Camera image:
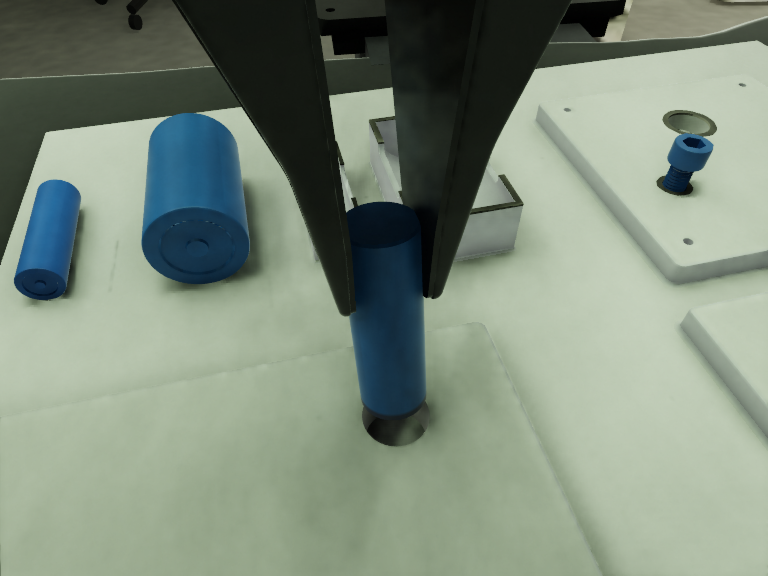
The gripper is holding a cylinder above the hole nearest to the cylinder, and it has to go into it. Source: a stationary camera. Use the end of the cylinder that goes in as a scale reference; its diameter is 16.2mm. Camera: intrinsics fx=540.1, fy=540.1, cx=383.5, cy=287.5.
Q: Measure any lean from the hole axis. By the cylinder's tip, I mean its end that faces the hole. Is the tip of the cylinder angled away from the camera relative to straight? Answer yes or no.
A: no
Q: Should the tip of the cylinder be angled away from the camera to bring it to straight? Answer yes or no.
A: yes
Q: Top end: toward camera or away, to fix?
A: toward
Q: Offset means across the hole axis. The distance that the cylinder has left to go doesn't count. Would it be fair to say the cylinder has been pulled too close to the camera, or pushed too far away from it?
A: pushed
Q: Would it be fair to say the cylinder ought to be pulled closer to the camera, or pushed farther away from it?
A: pulled
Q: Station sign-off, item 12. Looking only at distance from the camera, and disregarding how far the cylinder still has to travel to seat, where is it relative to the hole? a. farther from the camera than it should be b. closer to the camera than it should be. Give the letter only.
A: a
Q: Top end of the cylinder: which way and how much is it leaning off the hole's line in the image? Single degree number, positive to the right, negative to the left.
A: -3.0°
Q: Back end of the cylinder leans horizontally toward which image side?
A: Left
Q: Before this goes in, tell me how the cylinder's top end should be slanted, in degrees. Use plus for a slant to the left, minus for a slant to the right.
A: -3.0°
